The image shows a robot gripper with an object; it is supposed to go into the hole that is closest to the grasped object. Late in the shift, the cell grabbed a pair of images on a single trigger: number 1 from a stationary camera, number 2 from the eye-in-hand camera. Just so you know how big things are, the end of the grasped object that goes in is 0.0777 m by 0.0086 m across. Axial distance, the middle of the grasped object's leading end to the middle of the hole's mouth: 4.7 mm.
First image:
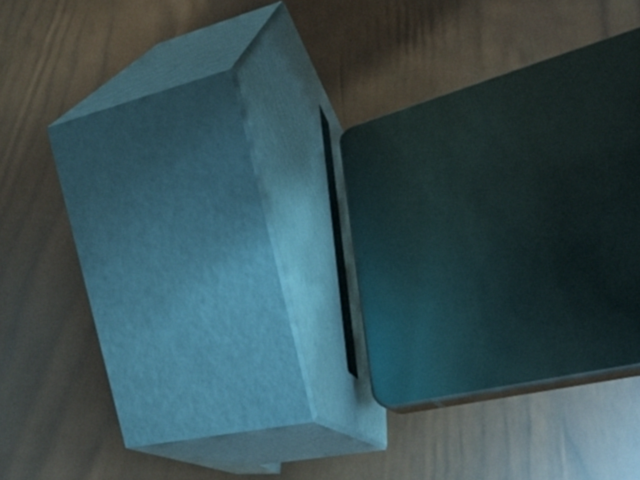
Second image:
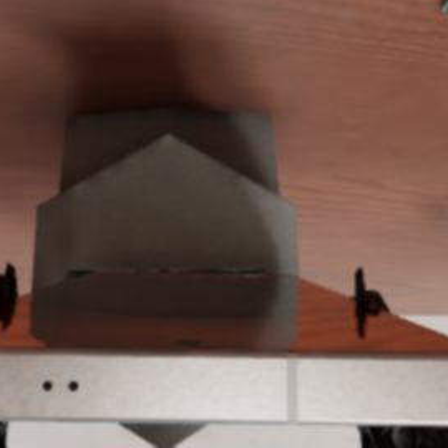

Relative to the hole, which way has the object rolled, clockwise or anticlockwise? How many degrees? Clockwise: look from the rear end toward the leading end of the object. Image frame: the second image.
1.4° clockwise
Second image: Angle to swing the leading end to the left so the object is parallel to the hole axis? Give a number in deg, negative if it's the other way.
0.5
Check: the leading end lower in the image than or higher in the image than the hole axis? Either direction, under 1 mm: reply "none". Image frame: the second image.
none
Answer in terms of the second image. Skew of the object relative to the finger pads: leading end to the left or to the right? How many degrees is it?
0.2° right
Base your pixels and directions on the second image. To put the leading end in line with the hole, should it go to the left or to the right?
Left
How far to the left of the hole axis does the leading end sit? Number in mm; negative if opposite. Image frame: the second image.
-10.2
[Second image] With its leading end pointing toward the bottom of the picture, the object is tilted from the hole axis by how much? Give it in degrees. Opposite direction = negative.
-5.0
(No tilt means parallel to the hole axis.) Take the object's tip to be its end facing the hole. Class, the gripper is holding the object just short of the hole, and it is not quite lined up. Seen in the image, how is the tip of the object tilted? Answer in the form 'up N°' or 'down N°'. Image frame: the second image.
up 5.0°
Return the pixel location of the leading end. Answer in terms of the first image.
(357, 257)
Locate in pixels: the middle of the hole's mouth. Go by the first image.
(336, 227)
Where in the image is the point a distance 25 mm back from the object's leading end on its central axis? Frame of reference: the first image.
(455, 232)
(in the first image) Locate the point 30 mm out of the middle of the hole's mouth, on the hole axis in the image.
(450, 201)
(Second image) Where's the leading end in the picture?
(192, 283)
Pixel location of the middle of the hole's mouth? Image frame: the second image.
(166, 282)
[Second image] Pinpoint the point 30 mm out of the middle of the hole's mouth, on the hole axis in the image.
(163, 281)
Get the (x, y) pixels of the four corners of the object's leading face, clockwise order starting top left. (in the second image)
(96, 270), (287, 273), (287, 296), (95, 293)
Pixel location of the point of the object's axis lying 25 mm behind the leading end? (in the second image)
(192, 288)
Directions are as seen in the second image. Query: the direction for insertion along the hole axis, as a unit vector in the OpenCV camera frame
[-0.03, 0.26, 0.96]
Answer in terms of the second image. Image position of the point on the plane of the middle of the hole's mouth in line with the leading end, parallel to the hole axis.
(192, 283)
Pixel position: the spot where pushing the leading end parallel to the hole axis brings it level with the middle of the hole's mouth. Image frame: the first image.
(340, 261)
